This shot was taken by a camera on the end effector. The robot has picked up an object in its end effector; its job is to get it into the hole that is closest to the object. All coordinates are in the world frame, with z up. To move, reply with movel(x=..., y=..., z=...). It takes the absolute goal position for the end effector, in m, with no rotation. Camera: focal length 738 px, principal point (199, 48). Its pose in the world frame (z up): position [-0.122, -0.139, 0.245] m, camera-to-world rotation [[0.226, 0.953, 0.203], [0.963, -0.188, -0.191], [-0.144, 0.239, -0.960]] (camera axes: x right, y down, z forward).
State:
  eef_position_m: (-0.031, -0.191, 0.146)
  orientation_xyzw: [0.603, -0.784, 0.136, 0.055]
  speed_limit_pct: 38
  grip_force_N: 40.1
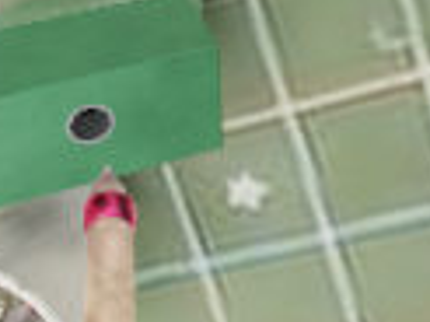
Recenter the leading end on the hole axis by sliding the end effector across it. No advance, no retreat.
movel(x=-0.036, y=-0.191, z=0.148)

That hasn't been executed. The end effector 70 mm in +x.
movel(x=0.039, y=-0.191, z=0.146)
